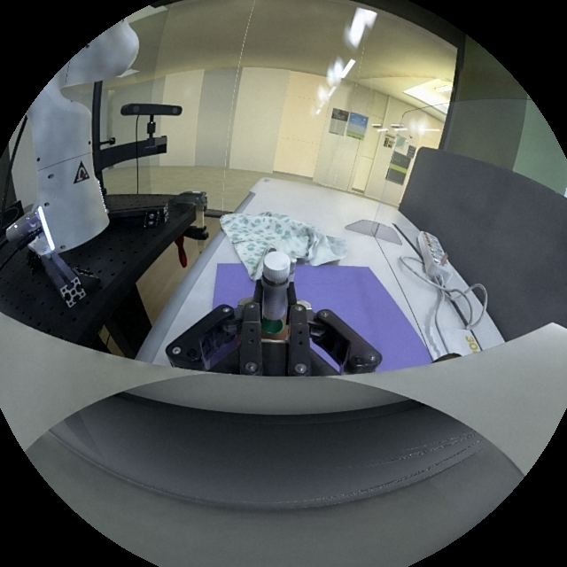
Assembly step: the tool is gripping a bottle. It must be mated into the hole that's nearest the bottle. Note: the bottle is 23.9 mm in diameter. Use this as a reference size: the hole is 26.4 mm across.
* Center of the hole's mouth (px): [271, 324]
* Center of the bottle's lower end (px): [273, 311]
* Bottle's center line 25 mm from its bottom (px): [274, 298]
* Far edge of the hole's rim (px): [272, 315]
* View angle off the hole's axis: 40 degrees
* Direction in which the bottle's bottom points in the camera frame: [-0.07, 0.62, 0.78]
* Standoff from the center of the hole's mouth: 2.00 cm
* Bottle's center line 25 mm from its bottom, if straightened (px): [276, 294]
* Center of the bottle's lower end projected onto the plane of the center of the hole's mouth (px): [271, 323]

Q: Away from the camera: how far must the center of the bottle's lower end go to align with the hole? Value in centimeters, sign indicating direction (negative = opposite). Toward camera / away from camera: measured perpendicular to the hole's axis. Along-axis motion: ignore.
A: -0.06

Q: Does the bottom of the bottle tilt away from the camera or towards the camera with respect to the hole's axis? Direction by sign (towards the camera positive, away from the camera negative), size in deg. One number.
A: -13

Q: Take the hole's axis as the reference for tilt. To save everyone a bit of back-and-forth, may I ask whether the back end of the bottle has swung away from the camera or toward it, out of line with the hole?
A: Toward
